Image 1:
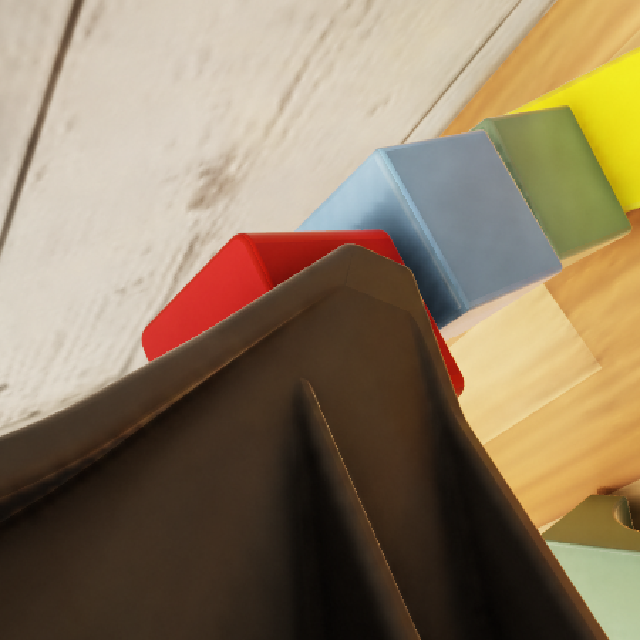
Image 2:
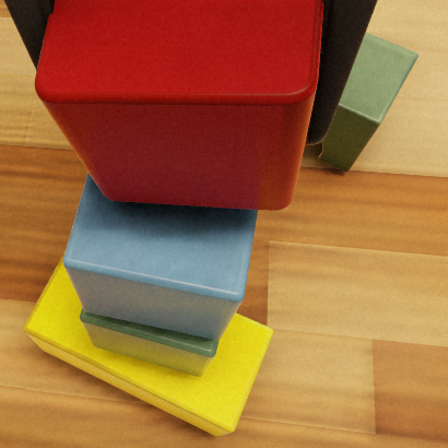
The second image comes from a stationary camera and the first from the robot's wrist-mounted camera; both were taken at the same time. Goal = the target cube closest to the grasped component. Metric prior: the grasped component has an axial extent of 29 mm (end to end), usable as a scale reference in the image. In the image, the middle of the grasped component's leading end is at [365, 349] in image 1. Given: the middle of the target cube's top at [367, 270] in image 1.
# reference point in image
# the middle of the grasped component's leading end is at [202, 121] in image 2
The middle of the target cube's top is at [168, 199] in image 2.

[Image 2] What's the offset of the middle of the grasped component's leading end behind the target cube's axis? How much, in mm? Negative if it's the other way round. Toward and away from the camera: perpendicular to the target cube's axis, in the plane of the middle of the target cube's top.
11.3
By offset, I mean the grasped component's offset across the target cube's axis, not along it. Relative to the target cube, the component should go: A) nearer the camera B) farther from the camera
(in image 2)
A
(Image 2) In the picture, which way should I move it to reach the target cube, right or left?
left
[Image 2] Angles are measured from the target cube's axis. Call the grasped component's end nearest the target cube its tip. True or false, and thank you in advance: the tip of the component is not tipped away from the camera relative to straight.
False
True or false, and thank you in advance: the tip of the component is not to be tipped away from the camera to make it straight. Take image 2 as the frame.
True
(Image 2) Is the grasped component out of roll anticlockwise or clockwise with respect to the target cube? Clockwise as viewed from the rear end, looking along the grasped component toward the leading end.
anticlockwise
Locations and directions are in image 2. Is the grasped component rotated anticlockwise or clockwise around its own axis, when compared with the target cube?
anticlockwise
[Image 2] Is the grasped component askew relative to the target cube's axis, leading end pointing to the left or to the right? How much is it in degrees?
right, 9°
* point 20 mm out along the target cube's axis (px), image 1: [275, 300]
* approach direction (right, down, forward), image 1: [0.69, -0.28, 0.67]
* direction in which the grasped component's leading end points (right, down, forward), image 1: [0.65, -0.12, 0.75]
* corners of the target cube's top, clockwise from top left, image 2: [102, 112], [270, 138], [245, 301], [60, 264]
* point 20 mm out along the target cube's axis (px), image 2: [173, 126]
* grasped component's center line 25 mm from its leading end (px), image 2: [184, 8]
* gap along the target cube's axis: 5.9 mm
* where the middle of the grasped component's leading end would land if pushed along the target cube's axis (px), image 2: [199, 142]
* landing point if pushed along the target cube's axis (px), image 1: [390, 339]
